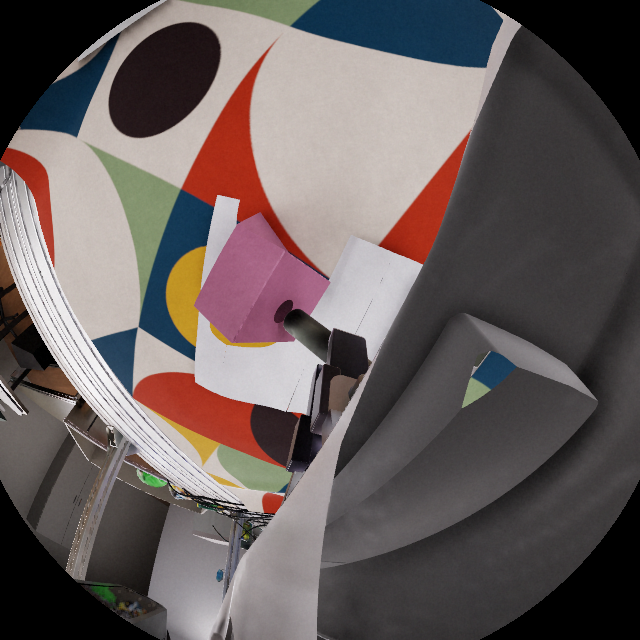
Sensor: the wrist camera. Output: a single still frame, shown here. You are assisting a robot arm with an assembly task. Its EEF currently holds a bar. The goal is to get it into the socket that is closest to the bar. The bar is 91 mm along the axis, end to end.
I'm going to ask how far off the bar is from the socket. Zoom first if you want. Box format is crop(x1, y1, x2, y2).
crop(230, 250, 330, 350)
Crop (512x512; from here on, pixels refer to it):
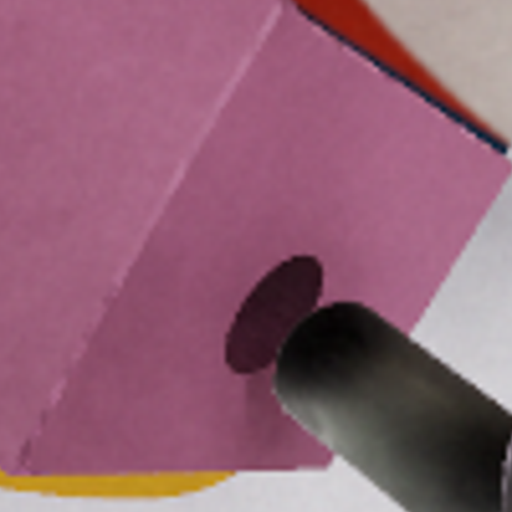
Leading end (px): (304, 341)
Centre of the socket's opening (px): (275, 315)
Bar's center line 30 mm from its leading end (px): (490, 487)
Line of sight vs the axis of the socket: 63.4°
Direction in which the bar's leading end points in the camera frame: [-0.71, -0.52, 0.47]
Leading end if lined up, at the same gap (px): (301, 334)
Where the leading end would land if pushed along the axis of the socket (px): (278, 322)
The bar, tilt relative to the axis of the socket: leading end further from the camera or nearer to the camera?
Further
